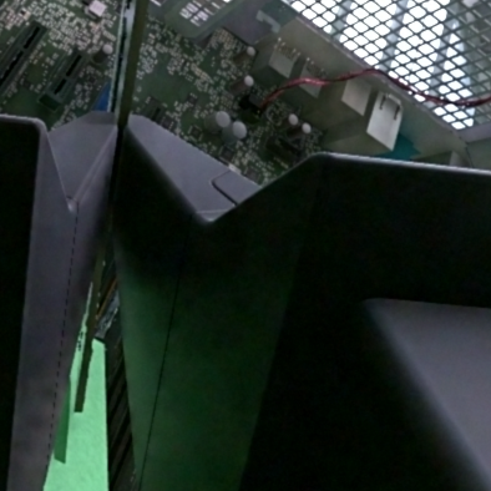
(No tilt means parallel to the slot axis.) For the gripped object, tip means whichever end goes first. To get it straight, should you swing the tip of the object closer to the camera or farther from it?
closer
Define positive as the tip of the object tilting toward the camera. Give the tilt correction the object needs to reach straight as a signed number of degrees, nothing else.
26
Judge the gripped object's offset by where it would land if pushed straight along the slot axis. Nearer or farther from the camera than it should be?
farther
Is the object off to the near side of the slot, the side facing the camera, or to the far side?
far
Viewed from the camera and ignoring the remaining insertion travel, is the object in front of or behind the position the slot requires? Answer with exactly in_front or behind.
behind
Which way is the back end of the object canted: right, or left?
It's canted left.
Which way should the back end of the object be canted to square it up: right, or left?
It should be canted right.
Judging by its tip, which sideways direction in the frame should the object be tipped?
Left
